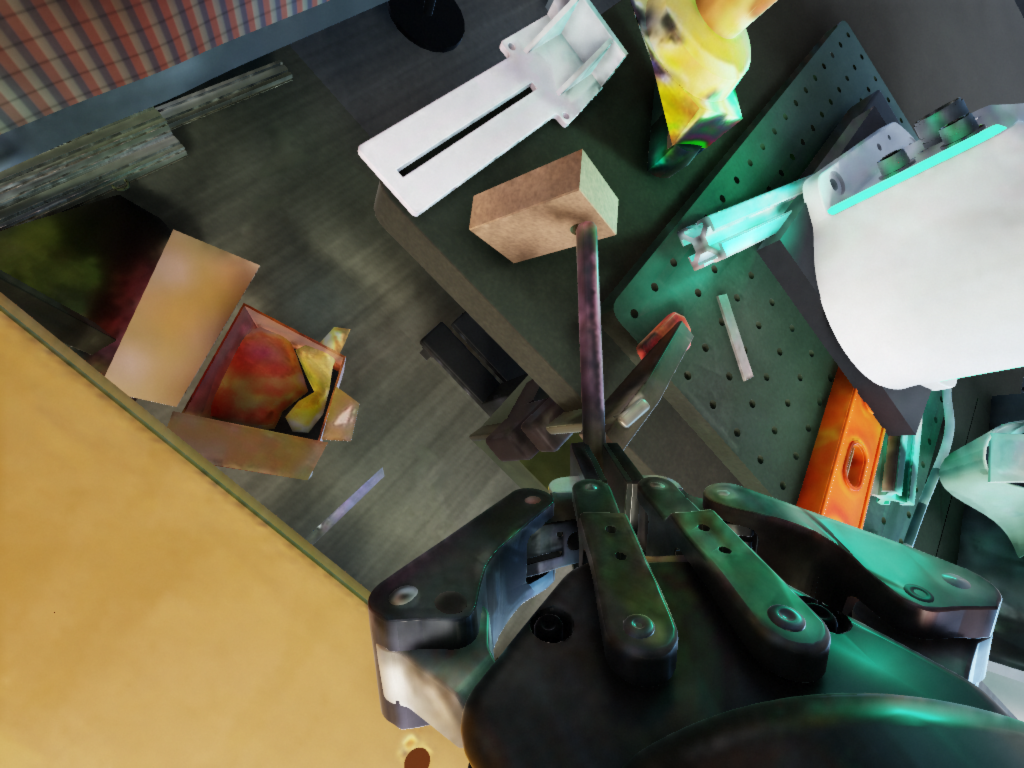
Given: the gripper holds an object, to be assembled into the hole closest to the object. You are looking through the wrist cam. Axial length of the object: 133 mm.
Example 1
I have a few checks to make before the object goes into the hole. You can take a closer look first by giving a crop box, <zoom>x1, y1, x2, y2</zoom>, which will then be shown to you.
<zoom>520, 170, 650, 300</zoom>
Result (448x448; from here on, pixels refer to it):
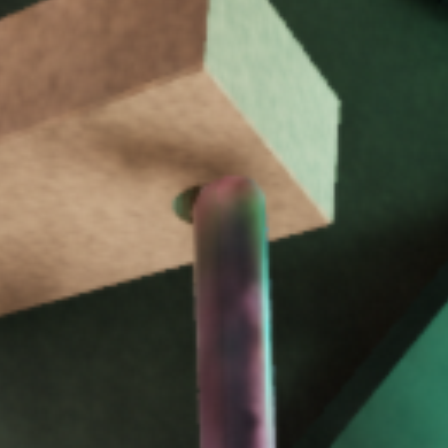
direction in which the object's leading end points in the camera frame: [-0.01, -0.99, 0.13]
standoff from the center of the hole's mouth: 3 mm
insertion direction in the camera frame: [0.10, -0.97, 0.21]
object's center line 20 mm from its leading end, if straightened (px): (218, 332)
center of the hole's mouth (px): (212, 205)
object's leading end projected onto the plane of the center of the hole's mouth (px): (230, 166)
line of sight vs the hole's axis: 57°
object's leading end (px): (228, 189)
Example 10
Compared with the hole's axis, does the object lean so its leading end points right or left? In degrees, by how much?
left, 6°
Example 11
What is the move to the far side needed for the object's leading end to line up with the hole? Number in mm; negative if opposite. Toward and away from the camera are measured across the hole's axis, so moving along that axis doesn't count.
+9
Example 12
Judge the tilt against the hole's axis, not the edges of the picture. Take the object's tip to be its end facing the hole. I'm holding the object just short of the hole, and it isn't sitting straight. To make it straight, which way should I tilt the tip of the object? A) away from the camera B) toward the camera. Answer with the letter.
A
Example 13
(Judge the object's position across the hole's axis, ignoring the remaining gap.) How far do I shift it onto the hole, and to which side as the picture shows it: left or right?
2 mm to the left
